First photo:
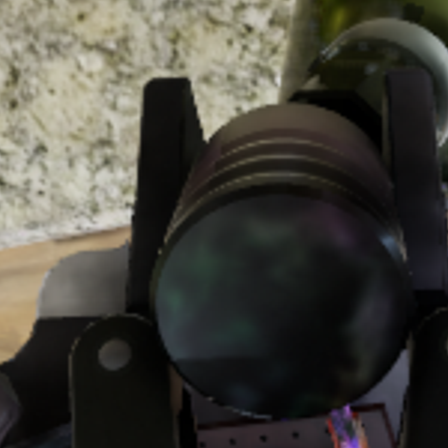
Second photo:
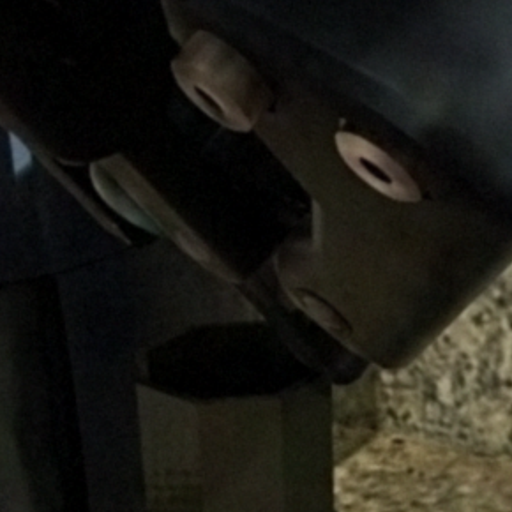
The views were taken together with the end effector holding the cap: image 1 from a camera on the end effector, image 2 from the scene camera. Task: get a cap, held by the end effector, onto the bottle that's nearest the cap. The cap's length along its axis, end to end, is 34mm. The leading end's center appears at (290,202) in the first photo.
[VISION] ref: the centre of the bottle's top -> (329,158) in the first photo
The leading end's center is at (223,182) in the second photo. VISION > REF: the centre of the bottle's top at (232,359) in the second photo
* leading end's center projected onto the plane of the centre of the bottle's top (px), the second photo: (233,359)
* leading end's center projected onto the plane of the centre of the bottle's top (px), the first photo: (329,157)
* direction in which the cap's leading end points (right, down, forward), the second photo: [-0.20, 0.76, 0.62]
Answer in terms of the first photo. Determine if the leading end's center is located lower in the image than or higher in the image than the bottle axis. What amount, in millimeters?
0.0 mm
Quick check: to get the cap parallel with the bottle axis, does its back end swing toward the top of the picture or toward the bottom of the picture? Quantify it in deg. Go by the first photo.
1° up
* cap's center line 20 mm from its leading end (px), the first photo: (286,259)
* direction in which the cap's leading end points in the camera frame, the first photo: [0.01, -0.36, 0.93]
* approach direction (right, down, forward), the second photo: [-0.01, 0.88, 0.47]
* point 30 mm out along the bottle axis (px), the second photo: (220,123)
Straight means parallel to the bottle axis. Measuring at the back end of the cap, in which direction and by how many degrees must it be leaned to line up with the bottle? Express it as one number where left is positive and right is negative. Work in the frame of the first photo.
+15°
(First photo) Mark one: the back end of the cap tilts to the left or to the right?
right
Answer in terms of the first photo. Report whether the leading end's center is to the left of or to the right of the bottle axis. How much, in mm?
0.0 mm
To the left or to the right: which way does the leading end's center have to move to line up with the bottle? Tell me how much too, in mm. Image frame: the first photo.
0.0 mm
